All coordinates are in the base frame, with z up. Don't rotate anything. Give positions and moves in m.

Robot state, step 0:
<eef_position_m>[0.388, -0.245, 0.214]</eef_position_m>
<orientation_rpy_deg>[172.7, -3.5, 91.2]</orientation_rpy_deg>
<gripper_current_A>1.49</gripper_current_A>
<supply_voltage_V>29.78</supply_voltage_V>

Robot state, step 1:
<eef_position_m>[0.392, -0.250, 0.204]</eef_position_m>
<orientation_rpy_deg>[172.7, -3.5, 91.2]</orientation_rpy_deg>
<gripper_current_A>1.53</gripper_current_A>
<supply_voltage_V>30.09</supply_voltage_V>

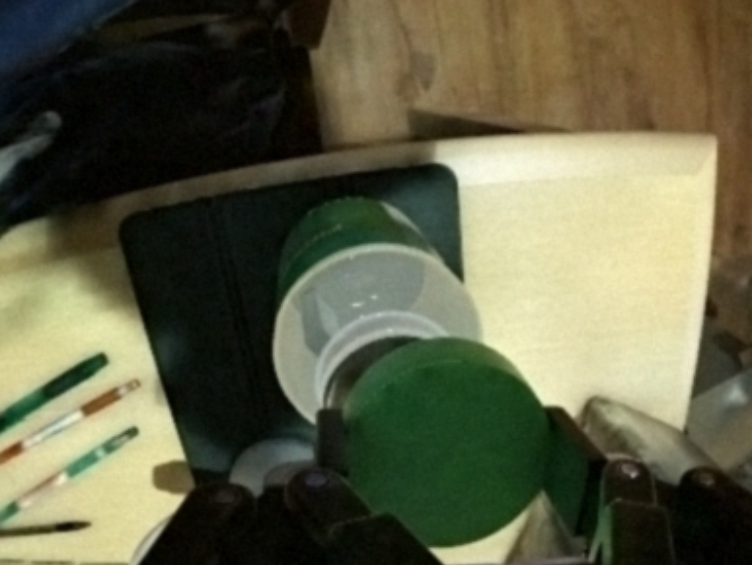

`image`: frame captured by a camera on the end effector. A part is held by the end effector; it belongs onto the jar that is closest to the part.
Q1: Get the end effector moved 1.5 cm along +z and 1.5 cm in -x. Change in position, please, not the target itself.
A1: [-0.015, 0.000, 0.015]
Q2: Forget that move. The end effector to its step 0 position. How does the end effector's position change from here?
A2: [-0.004, 0.005, 0.010]
